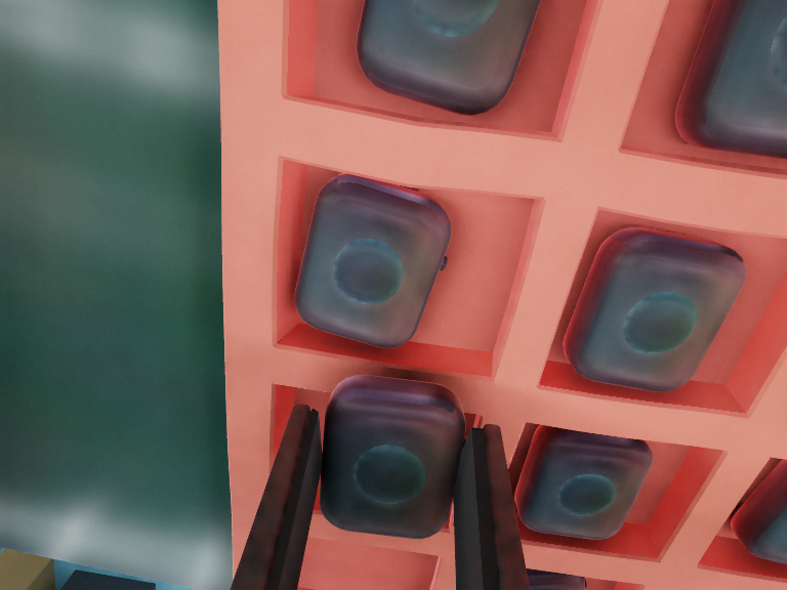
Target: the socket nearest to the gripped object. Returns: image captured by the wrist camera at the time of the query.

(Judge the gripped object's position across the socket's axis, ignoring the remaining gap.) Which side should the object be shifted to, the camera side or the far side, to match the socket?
The far side, 19 mm.
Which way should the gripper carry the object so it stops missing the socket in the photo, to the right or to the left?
It should carry it to the left.
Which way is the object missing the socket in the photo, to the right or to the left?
It's missing it to the right.
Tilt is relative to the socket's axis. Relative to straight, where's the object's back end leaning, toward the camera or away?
It's leaning toward the camera.
